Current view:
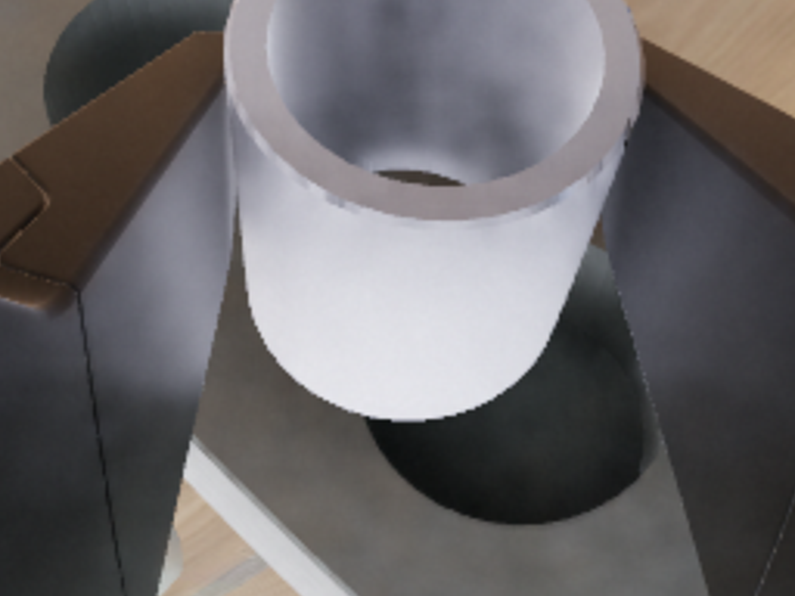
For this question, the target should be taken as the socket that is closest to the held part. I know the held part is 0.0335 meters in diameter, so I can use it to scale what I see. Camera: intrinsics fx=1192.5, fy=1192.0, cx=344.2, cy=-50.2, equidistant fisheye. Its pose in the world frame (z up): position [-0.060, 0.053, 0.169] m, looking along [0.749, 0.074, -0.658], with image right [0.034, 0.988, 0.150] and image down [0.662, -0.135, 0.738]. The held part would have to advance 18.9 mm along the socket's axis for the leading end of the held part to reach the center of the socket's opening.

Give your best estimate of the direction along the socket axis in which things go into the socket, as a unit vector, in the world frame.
[1.00, 0.00, 0.00]
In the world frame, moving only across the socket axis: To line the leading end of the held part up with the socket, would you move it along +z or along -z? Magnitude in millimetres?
+z, 6.1 mm
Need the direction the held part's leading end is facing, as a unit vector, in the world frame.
[1.00, -0.06, 0.01]
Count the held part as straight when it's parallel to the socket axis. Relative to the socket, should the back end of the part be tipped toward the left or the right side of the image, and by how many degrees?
Toward the left side, 3 degrees
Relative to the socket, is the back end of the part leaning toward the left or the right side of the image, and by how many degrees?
Toward the right side, 3 degrees
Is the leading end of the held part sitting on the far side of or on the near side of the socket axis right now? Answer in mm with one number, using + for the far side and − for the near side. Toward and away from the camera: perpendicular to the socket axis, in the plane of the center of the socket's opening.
1.6
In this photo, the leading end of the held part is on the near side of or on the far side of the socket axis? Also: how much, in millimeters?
far side, 1.6 mm
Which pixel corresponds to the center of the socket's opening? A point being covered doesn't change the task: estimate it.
x=520, y=369
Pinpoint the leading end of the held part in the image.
x=404, y=274
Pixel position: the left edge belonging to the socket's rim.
x=359, y=348
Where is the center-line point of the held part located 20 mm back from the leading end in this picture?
x=418, y=177
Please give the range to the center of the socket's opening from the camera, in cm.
14.5 cm
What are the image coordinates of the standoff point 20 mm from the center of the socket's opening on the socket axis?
x=538, y=300
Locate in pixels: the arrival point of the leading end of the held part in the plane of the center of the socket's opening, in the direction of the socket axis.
x=403, y=342
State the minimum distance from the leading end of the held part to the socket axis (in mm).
14.4 mm
